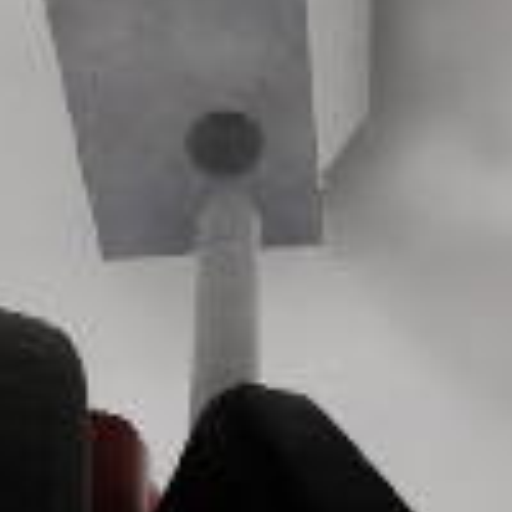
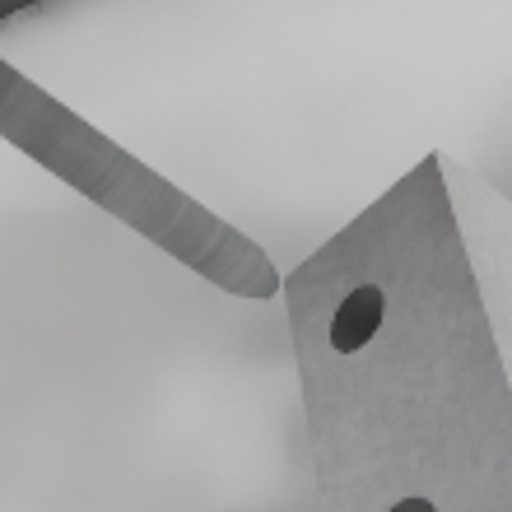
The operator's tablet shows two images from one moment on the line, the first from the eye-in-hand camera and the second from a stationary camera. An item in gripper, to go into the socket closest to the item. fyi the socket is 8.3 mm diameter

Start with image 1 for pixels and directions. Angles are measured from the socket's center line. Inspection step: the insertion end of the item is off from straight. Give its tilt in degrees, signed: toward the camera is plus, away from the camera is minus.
5°
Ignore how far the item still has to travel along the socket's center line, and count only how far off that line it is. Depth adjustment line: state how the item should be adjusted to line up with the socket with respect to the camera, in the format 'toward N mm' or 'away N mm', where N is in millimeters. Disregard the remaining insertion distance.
away 2 mm
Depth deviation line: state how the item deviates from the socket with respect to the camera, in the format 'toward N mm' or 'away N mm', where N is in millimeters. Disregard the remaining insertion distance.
toward 2 mm
